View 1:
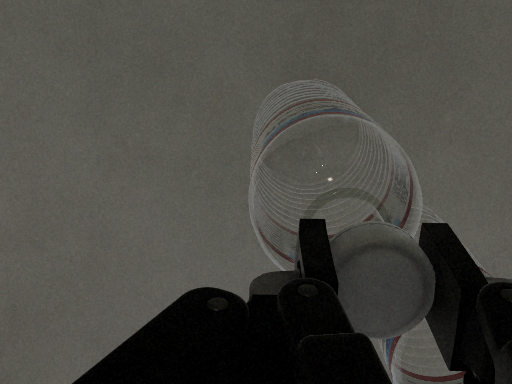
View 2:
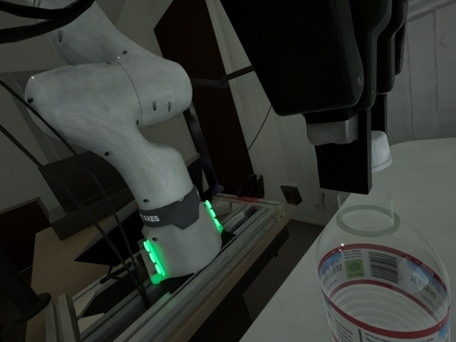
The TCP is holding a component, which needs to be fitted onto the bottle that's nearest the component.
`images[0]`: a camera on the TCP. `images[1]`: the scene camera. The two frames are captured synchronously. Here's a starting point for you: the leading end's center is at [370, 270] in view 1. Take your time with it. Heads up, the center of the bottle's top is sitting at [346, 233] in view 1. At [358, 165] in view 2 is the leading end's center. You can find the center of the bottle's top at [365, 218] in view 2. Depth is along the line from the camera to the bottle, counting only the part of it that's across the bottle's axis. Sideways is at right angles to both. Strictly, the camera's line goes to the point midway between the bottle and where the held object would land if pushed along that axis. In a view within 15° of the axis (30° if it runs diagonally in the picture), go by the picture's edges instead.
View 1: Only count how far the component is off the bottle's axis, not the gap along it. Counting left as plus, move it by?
2.4 mm
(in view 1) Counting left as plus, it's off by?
-2.4 mm
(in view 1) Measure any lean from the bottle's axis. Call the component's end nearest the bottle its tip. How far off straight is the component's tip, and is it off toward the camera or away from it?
4°, away from the camera
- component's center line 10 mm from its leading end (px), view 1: [377, 283]
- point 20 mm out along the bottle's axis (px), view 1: [355, 258]
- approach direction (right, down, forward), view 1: [0.00, -0.28, 0.96]
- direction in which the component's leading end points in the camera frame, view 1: [0.01, -0.20, 0.98]
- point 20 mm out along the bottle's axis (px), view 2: [361, 185]
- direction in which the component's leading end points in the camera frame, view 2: [0.35, 0.91, 0.21]
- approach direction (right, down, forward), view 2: [0.29, 0.92, 0.26]
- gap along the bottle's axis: 30.8 mm
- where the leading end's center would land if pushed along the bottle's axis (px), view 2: [364, 215]
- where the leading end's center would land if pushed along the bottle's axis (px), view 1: [353, 231]
